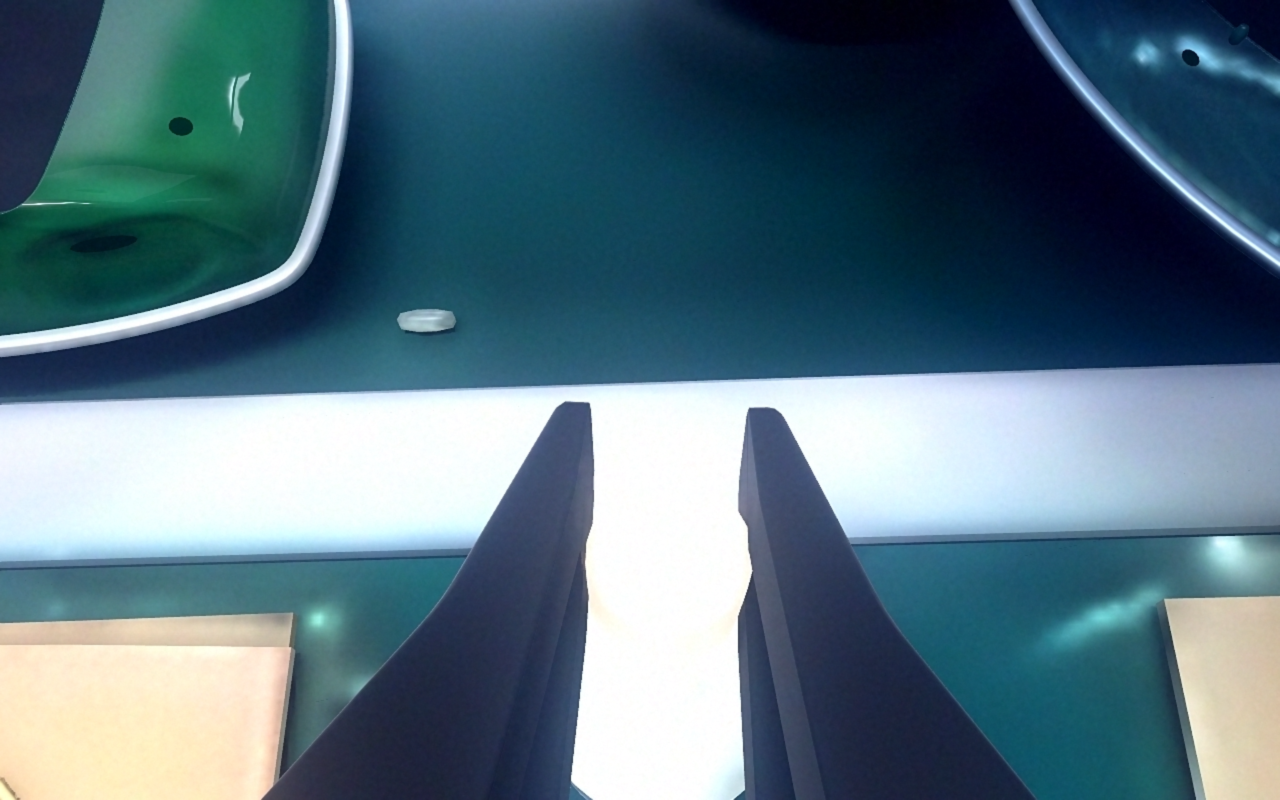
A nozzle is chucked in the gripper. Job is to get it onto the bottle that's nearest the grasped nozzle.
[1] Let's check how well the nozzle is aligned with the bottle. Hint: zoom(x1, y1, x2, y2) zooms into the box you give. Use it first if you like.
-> zoom(470, 420, 850, 800)
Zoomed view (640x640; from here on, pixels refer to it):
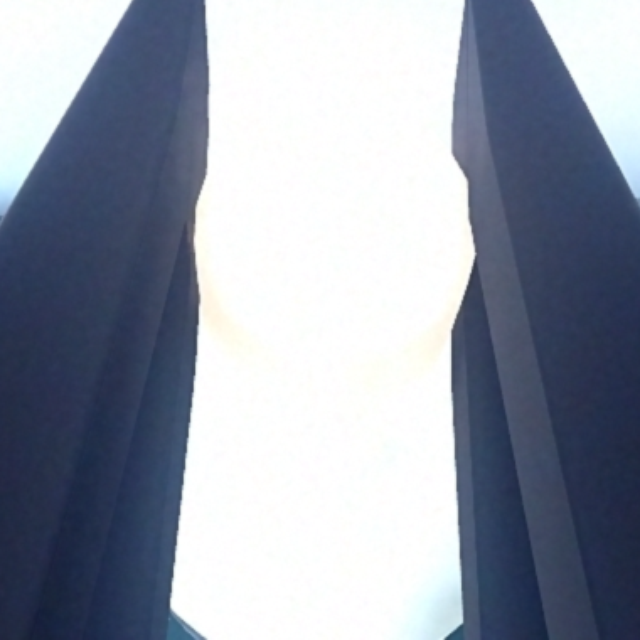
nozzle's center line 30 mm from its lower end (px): [327, 163]
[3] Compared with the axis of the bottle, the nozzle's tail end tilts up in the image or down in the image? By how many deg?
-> down, 3°
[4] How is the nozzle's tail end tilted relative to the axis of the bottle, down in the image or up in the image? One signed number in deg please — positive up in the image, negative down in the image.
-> -3
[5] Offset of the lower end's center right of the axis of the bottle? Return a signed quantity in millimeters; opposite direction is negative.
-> +0.1
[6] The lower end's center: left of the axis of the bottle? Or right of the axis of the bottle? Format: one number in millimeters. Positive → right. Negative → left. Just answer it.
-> +0.1
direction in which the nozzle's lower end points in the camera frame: [0.02, 0.40, 0.92]
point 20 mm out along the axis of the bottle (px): [326, 314]
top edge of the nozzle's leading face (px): [326, 170]
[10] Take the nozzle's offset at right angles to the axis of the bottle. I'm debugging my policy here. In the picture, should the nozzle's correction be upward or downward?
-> Upward
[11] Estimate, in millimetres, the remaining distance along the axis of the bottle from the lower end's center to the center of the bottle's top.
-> Can't tell exactly from nearly end-on: roughly 32 to 49 mm. A look from the side would settle it.
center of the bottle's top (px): [327, 371]
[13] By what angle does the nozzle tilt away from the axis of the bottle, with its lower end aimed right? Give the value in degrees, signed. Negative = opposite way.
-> 0
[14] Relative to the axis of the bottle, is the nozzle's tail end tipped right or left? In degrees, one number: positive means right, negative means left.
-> 0
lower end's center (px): [327, 293]
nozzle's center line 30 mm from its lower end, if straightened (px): [326, 138]
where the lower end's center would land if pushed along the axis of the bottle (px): [328, 413]
